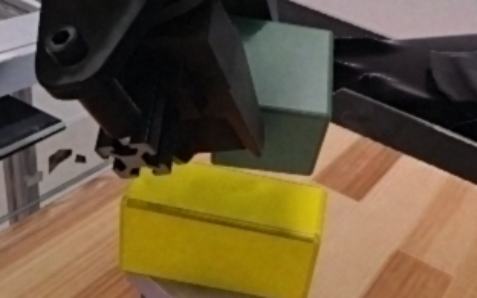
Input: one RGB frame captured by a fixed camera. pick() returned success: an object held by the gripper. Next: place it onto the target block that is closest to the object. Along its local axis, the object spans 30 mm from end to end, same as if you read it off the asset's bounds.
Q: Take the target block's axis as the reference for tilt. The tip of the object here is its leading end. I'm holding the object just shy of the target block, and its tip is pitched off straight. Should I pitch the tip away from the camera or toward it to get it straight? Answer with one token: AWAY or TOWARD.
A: TOWARD
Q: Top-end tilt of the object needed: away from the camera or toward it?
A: The top end needs tilting 25° away from the camera.
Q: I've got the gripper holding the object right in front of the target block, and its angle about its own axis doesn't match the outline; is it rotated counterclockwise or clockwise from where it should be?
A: It's rotated 8° counterclockwise from where it should be.
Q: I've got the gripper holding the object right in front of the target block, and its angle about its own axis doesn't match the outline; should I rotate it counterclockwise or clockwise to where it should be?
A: Rotate it 8° clockwise.
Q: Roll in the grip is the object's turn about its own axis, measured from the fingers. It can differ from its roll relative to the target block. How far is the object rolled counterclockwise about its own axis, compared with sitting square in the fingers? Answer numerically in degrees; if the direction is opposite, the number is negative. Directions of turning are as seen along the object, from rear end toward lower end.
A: -1
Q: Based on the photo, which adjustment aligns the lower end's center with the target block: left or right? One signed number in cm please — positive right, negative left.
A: -0.74
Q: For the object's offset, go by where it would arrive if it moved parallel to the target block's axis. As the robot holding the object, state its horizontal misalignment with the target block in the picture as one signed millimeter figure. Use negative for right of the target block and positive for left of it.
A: -7.4 mm
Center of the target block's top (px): (230, 192)
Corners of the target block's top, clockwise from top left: (148, 150), (327, 186), (321, 238), (119, 198)
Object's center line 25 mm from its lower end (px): (275, 75)
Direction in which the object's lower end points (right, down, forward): [-0.21, 0.48, 0.85]
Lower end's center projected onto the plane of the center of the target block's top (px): (254, 194)
